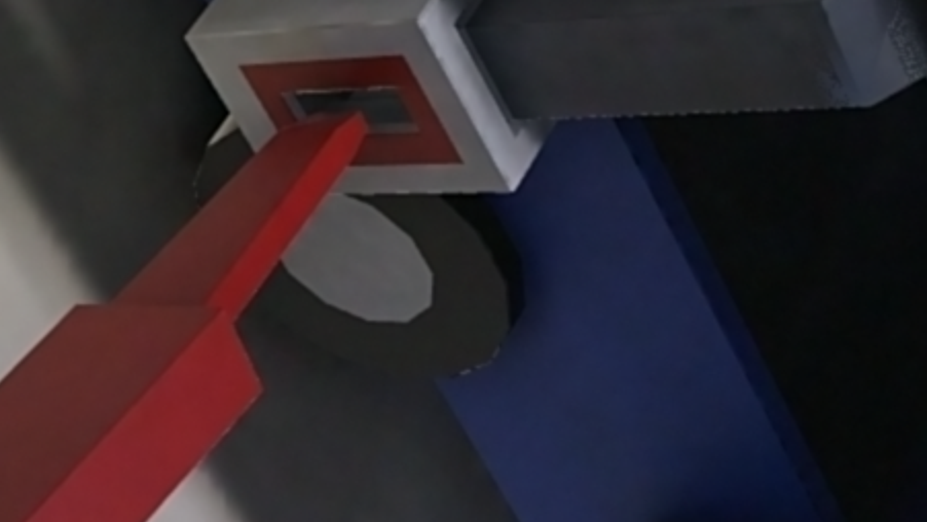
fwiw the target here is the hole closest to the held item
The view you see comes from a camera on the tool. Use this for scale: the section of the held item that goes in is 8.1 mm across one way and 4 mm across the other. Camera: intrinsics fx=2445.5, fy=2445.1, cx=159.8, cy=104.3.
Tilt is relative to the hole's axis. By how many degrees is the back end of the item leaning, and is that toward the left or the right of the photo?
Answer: 6°, toward the left.
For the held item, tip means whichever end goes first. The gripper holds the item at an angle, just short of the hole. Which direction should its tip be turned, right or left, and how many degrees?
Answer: Left, 6 degrees
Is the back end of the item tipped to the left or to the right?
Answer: left
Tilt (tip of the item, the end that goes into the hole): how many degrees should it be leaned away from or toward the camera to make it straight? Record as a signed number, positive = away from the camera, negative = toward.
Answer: -5°
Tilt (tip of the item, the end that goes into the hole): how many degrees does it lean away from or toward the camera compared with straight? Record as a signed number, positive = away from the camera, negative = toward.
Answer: 5°
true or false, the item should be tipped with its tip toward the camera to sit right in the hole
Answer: true
